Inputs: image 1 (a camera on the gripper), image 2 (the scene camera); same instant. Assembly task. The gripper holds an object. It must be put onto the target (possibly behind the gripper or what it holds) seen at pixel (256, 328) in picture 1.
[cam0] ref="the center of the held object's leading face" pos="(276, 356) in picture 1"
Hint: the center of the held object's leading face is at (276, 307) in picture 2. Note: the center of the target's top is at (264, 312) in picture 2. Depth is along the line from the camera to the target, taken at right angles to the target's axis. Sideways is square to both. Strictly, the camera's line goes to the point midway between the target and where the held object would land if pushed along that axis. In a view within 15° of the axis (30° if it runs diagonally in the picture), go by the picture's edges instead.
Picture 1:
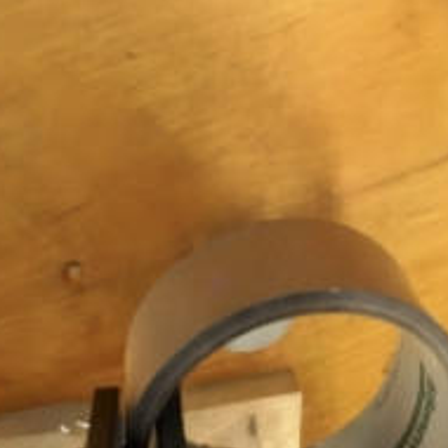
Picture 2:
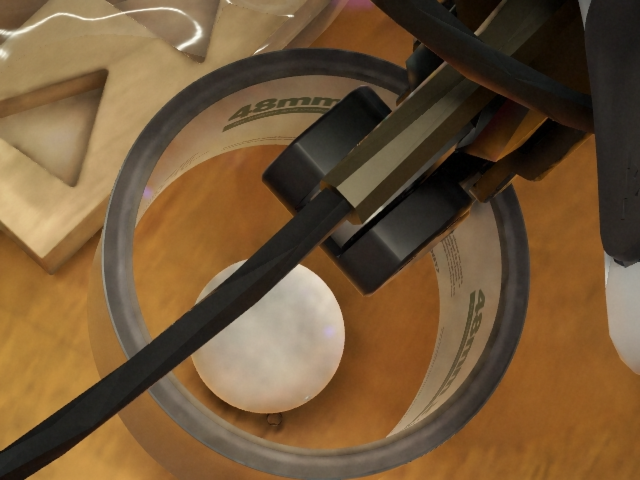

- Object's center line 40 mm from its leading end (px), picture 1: (302, 434)
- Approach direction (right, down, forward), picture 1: [-0.05, -0.48, 0.88]
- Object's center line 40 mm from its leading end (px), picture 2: (307, 265)
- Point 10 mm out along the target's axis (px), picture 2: (263, 300)
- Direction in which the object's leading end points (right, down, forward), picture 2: [-0.19, 0.26, 0.95]
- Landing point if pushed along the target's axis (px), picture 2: (278, 333)
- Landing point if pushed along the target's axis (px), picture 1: (260, 313)
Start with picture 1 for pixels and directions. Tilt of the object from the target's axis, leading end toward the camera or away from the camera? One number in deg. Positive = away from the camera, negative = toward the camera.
11
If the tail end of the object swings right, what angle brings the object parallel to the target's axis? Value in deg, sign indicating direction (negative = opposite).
1
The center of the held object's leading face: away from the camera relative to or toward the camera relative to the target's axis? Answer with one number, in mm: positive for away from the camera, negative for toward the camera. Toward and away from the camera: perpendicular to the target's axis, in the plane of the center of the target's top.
-5.6
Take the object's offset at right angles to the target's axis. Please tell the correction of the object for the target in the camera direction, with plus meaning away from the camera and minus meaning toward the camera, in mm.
+5.6 mm
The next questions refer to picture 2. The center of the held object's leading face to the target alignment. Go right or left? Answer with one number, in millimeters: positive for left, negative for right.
3.0
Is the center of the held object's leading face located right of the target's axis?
Yes
